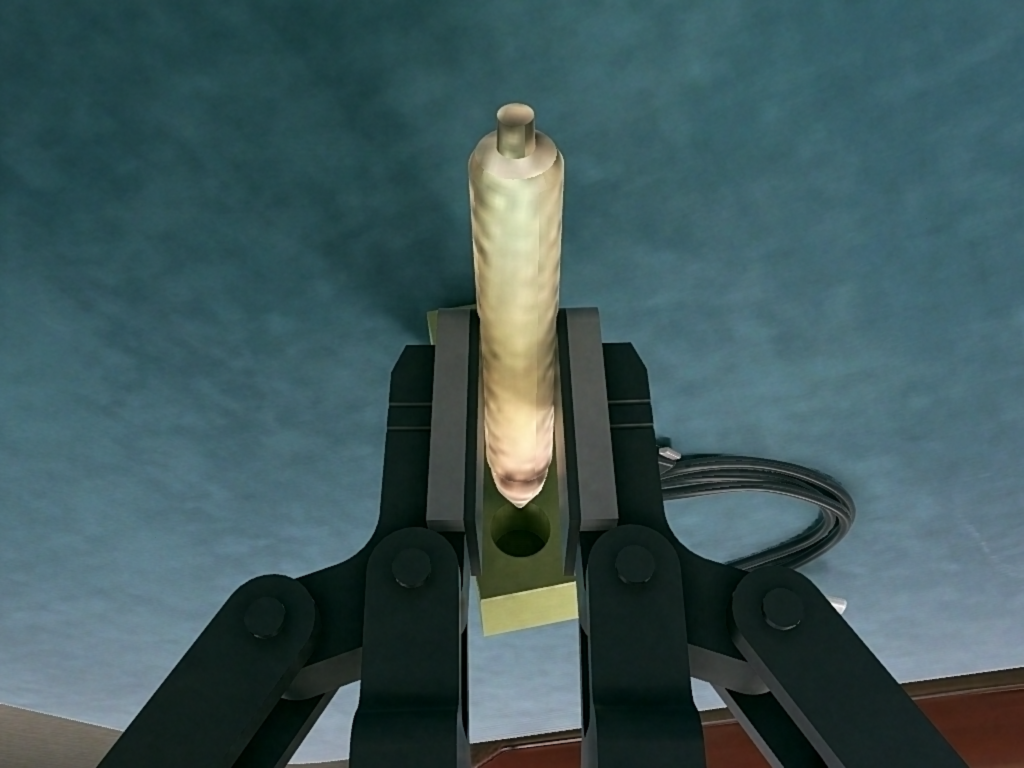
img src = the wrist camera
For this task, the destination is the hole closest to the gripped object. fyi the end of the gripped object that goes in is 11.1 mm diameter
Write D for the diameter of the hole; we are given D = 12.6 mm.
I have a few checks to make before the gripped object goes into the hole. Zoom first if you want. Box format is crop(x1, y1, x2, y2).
crop(360, 360, 610, 610)
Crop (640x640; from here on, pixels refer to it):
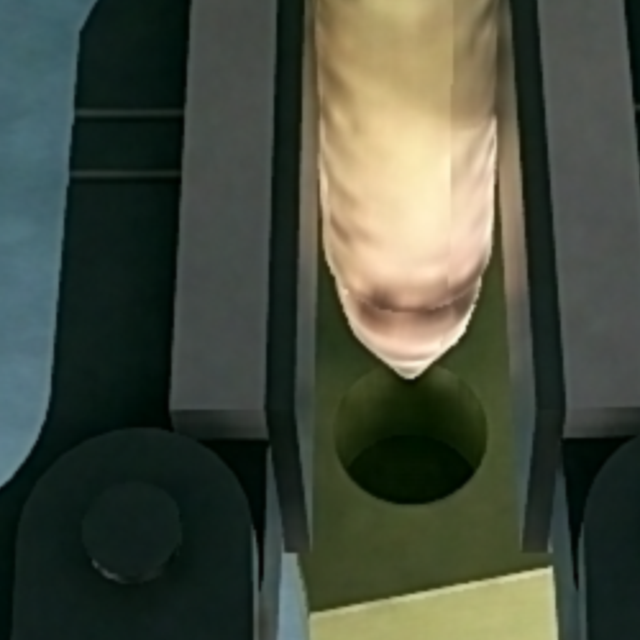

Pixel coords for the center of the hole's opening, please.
(410, 431)

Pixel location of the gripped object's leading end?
(409, 369)

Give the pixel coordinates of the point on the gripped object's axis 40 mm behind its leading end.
(406, 75)

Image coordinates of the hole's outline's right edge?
(488, 432)

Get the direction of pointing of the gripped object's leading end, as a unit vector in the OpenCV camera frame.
[0.01, 0.60, 0.80]

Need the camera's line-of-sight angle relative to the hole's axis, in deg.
23°

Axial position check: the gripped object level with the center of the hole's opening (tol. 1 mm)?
no

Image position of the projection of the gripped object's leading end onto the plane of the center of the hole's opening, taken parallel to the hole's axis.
(409, 389)

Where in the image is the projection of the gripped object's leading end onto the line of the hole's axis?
(410, 412)

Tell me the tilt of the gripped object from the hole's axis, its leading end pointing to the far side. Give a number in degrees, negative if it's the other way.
-5

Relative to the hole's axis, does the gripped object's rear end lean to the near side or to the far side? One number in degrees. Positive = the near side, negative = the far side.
-5

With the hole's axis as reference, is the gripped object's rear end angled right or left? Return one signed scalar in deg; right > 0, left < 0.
-1

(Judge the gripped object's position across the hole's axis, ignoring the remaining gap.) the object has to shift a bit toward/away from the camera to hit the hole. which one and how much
toward, 4 mm
